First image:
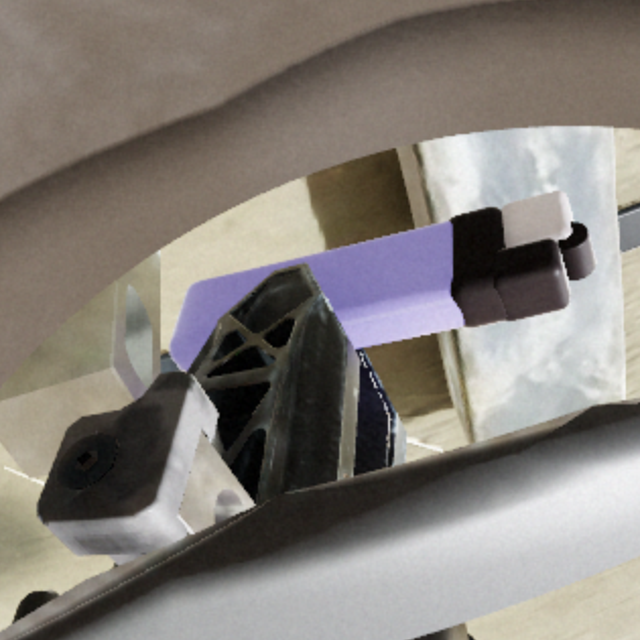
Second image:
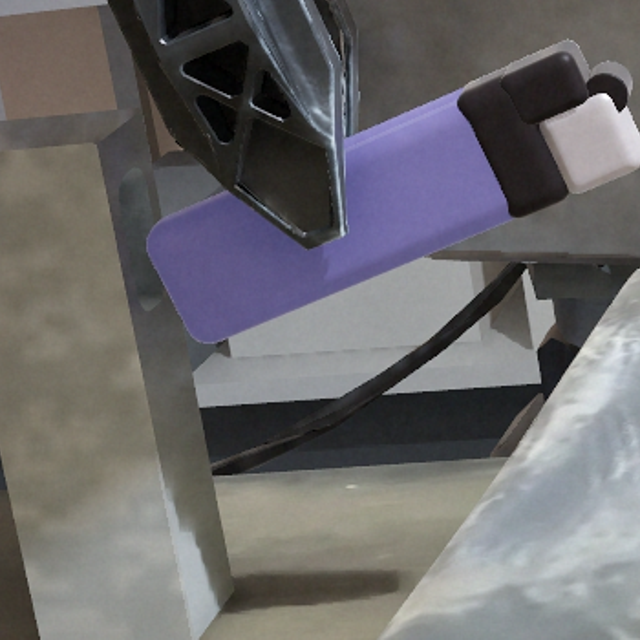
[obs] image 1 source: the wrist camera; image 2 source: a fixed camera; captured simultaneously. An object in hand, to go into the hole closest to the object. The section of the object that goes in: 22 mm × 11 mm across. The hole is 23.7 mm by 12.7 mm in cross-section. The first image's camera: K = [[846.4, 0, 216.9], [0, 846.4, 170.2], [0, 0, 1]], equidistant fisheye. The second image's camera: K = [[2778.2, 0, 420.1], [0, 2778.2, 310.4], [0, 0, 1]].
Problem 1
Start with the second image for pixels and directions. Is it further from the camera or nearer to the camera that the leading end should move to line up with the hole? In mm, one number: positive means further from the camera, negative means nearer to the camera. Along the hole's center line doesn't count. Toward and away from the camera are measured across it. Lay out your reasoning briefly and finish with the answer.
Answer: The second image: leading end at [171, 288], hole at [142, 239]
The first image: leading end at [183, 330], hole at [139, 335]
Let g be the gap along the axis, d the offset away from the second image's camera, and s the offset downward in the second image
s ≈ 8.5 mm
In the second image it looks 4.0 mm out along the axis: 0.92 g + 0.38 d = 4.0
In the first image it looks 1.9 mm across the axis (down is positive): -0.94 d - 0.35 s = 1.9
Solving: g = 6.5 mm, d = -5.2 mm
Answer: 5.2
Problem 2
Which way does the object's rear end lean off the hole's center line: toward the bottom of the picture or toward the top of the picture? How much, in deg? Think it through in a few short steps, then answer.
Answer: Leading end at [171, 288]
50 mm back along its center line: [442, 173]
If it were straight, that would be at [463, 266]
The difference has a component of 94.5 px toward the top of the picture
At about 6.28 px/mm, that's 94.5 / 6.28 = 15.0 mm
Its rear end leans asin(15.0 / 50) = 17° that way, so its leading end points toward the bottom of the picture
Answer: 17° up
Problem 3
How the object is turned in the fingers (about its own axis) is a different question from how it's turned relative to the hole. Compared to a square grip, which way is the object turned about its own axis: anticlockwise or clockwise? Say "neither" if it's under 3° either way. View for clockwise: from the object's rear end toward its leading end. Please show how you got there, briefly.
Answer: Across its leading end, its midline runs from [143, 234] to [198, 341]
Square in the fingers, that would run from [143, 234] to [198, 342]
So it's rolled about 2° anticlockwise
Answer: neither
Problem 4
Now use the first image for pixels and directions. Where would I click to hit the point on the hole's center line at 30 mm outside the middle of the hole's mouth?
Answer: [282, 287]
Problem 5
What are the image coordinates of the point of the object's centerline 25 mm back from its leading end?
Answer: [292, 308]
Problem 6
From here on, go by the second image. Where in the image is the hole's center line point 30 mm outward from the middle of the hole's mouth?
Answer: [312, 225]
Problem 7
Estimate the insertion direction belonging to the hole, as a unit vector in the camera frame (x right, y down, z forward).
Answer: [-0.96, 0.07, 0.29]
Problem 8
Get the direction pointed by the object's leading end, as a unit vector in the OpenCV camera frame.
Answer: [-0.89, 0.36, 0.28]
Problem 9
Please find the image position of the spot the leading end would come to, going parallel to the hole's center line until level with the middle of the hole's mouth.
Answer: [134, 291]
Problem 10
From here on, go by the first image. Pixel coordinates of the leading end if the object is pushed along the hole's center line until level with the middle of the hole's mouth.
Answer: [154, 340]
